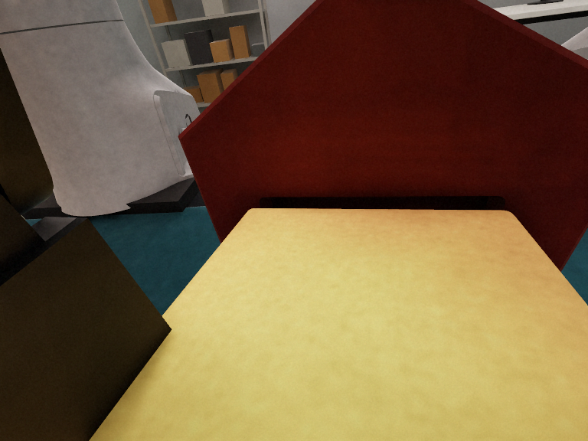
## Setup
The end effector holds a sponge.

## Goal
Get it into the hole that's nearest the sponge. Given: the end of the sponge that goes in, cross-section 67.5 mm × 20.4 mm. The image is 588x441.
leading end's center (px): (364, 238)
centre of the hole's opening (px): (368, 225)
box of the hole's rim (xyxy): [257, 195, 508, 256]
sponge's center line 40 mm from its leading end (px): (359, 373)
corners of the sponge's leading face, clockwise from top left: (248, 206), (511, 207), (492, 273), (260, 260)
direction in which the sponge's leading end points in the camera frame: [0.23, -0.50, 0.83]
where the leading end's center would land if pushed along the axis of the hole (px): (365, 220)
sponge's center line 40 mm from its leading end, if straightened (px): (359, 388)
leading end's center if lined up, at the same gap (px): (368, 243)

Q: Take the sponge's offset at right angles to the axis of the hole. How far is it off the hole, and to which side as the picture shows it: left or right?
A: 1.0 mm to the left

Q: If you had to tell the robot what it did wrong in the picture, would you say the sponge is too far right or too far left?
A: I'd say it's too far left.

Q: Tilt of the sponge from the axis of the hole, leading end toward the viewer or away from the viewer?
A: away

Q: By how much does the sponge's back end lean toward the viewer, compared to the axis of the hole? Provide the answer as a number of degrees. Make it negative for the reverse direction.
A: +7

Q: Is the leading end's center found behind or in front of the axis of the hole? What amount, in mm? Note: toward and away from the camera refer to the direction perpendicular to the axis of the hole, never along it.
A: in front, 1.9 mm

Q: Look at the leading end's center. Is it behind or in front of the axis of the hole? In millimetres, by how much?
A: in front, 1.9 mm
